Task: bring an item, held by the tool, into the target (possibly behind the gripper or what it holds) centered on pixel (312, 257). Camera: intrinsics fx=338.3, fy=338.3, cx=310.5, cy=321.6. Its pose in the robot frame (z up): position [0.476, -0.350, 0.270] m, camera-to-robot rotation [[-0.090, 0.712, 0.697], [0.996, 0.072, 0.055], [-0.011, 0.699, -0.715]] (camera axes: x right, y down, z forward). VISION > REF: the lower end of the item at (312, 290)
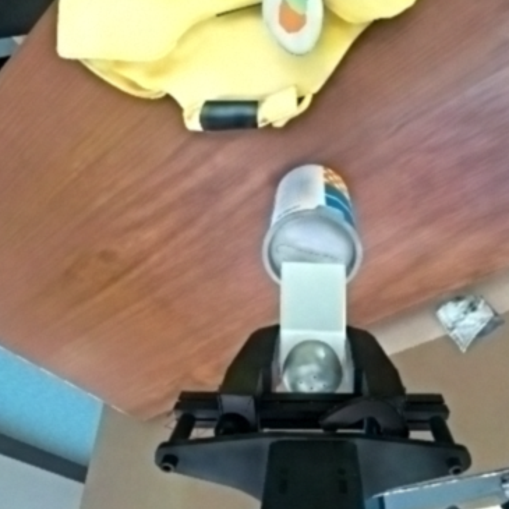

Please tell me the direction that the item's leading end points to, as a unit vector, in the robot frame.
[0.12, 0.00, -0.99]

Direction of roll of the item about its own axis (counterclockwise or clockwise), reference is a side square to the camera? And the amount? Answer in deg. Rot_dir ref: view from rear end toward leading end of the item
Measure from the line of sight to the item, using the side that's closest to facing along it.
clockwise, 3°

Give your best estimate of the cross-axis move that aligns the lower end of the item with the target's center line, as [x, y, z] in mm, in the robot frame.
[3.0, -0.2, 0.0]

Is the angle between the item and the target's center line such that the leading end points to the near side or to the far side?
far side

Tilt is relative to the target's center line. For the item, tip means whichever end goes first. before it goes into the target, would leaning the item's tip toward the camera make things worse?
no

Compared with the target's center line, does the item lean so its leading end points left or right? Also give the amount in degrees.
0°

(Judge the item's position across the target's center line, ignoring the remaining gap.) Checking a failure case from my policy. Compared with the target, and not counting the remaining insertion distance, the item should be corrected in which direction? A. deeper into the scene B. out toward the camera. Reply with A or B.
A

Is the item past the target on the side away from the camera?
No

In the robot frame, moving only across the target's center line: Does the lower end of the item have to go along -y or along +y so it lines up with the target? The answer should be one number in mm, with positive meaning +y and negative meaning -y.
-0.2

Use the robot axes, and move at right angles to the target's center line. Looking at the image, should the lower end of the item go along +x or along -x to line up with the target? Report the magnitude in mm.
+x, 3.0 mm

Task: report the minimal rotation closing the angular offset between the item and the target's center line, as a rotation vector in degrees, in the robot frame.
[0, 7, 0]
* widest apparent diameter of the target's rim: 88 px
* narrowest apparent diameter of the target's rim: 75 px
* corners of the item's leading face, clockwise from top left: (281, 260), (345, 263), (339, 316), (282, 314)
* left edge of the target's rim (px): (268, 256)
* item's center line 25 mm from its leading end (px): (312, 316)
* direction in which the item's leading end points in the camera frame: [0.00, -0.61, 0.79]
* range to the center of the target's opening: 22.9 cm
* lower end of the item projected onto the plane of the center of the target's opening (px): (312, 253)
